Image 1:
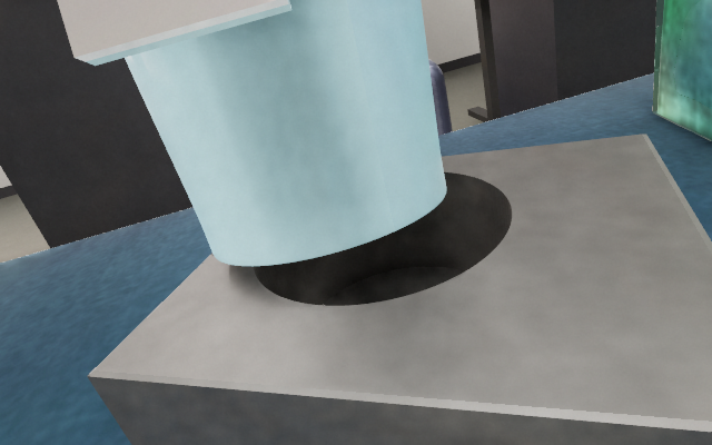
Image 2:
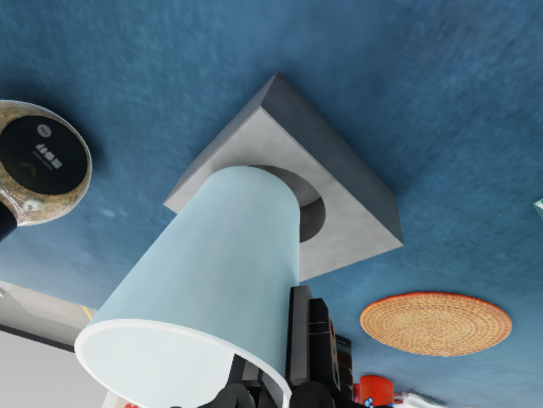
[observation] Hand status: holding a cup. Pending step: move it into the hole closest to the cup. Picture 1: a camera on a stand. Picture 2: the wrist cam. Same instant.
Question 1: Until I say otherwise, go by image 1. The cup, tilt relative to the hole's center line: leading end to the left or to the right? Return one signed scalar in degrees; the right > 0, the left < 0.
0.2

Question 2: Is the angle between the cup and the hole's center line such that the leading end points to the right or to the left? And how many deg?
0.2° right

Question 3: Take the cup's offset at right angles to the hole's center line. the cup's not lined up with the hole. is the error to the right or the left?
to the left

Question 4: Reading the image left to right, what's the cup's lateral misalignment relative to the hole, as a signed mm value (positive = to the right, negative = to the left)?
-12.5 mm

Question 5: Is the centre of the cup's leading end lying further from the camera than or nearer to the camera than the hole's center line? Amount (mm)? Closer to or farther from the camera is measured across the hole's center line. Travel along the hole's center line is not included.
0.2 mm nearer

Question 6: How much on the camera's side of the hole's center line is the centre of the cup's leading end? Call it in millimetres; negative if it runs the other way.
0.2

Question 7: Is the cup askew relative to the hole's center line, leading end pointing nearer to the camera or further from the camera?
nearer

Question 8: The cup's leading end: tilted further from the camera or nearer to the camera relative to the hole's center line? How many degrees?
9.1° nearer
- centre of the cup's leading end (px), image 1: (329, 213)
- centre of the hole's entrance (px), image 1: (377, 224)
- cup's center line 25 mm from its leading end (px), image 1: (304, 126)
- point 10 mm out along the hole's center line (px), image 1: (369, 193)
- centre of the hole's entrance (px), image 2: (269, 210)
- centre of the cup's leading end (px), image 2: (248, 211)
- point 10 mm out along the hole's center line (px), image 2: (265, 221)
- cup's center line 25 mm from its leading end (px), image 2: (238, 238)
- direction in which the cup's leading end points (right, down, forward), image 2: [0.16, -0.58, 0.80]
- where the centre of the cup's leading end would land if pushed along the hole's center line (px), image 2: (251, 204)
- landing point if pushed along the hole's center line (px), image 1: (335, 235)
